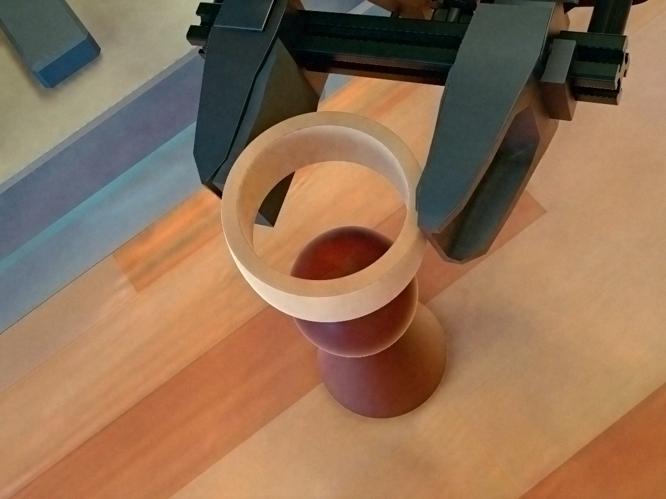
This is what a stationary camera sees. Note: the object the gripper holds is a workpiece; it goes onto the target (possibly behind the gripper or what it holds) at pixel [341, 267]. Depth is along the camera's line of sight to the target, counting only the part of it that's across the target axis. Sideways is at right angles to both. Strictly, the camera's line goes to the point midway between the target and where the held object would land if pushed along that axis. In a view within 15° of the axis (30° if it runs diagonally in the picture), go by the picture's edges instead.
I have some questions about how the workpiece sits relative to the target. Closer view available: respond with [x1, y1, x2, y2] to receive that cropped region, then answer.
[240, 110, 560, 430]
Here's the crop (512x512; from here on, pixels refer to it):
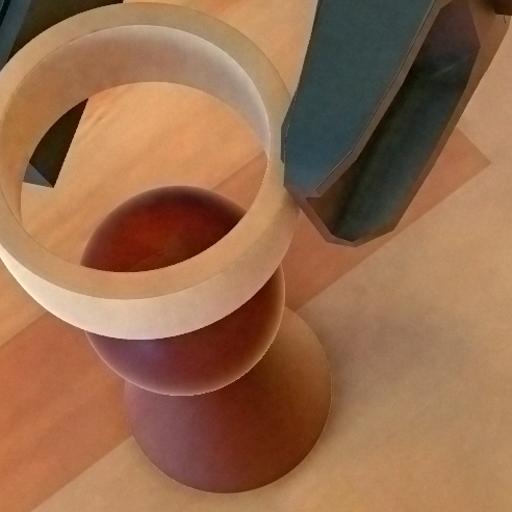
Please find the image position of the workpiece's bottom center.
(146, 194)
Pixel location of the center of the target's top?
(162, 251)
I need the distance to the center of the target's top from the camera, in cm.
19.5 cm
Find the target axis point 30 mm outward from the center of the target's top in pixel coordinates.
(120, 161)
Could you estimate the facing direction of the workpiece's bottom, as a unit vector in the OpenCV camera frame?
[0.11, 0.39, 0.92]
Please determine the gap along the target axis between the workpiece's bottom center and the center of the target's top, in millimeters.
10.2
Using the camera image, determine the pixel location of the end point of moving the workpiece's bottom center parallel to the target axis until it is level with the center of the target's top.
(158, 223)
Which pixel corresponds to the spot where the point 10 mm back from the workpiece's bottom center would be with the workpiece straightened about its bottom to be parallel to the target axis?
(132, 163)
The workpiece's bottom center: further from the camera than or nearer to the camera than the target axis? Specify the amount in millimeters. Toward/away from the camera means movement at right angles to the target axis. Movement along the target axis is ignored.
4.1 mm further
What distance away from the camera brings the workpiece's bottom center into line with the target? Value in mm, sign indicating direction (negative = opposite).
-4.1
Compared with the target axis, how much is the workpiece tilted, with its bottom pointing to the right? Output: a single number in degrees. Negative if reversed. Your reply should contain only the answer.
-4
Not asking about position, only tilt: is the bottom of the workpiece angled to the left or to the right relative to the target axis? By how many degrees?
4° left
